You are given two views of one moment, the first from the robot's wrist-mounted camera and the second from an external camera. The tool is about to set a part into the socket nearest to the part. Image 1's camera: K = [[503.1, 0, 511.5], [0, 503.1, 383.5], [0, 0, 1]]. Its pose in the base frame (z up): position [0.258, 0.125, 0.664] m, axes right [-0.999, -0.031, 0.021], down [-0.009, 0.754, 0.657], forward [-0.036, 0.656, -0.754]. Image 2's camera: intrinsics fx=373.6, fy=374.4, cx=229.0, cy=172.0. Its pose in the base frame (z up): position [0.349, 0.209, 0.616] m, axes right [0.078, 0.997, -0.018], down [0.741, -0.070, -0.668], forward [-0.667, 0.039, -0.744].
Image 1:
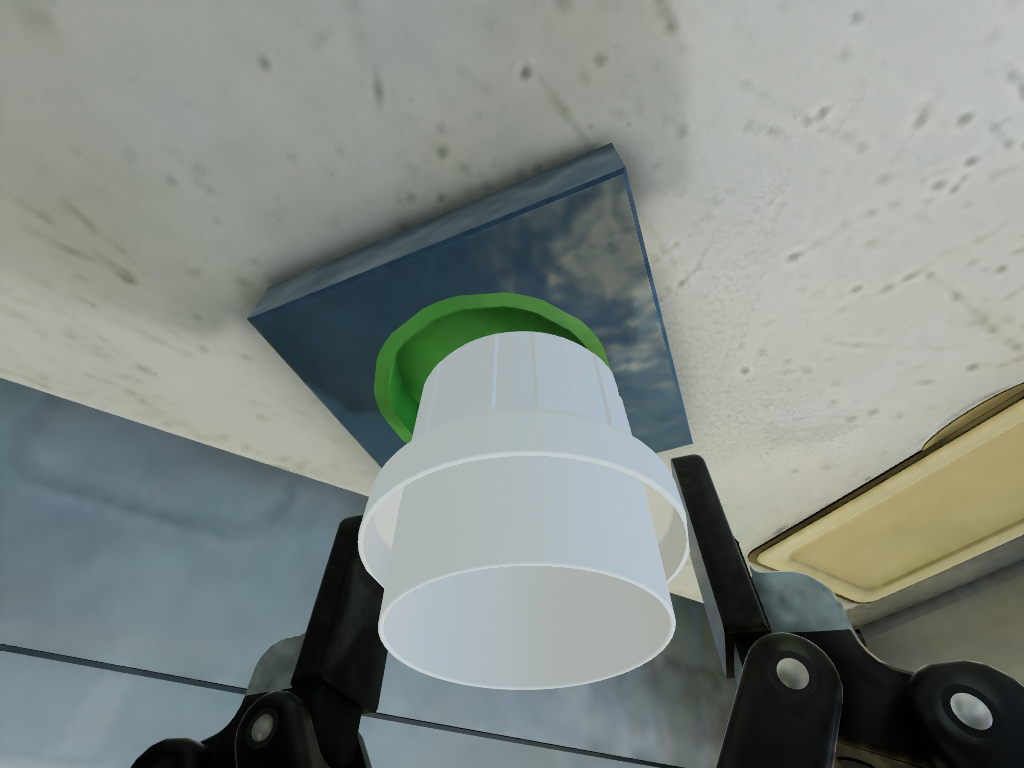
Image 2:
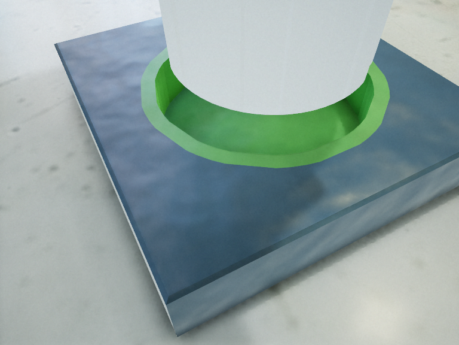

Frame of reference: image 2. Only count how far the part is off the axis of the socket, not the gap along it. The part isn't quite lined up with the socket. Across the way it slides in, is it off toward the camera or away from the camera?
away

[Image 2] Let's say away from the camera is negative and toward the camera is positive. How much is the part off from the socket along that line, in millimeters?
-8.2 mm

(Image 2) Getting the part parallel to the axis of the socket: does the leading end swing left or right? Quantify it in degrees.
Right, 0.3°

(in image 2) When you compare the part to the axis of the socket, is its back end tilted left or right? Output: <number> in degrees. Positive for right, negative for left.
0.3

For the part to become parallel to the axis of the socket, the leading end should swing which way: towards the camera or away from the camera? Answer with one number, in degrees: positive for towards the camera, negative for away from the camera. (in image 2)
0.8

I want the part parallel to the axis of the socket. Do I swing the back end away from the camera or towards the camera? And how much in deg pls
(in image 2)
Away, 0.8°
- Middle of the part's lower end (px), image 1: [520, 409]
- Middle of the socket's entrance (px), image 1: [494, 395]
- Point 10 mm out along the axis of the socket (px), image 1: [493, 419]
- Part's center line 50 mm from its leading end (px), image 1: [524, 568]
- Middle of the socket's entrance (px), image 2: [262, 78]
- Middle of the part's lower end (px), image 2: [268, 53]
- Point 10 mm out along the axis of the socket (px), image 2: [264, 46]
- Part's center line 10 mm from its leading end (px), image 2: [270, 20]
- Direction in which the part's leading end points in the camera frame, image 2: [0.01, 0.66, 0.75]
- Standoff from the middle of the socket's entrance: 3.1 mm
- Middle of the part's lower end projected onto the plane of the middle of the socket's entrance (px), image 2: [267, 62]
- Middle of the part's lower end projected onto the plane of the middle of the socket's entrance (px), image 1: [520, 402]
